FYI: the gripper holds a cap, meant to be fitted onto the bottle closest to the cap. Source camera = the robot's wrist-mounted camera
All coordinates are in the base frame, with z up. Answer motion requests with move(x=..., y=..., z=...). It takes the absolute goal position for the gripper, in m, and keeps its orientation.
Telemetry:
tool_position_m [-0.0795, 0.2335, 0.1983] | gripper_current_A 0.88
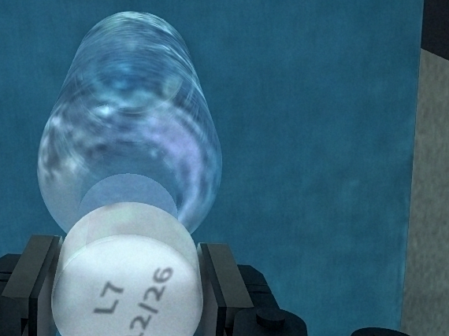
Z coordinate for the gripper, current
0.1983 m

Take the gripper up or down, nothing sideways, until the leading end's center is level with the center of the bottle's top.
move(x=-0.0795, y=0.2335, z=0.1778)
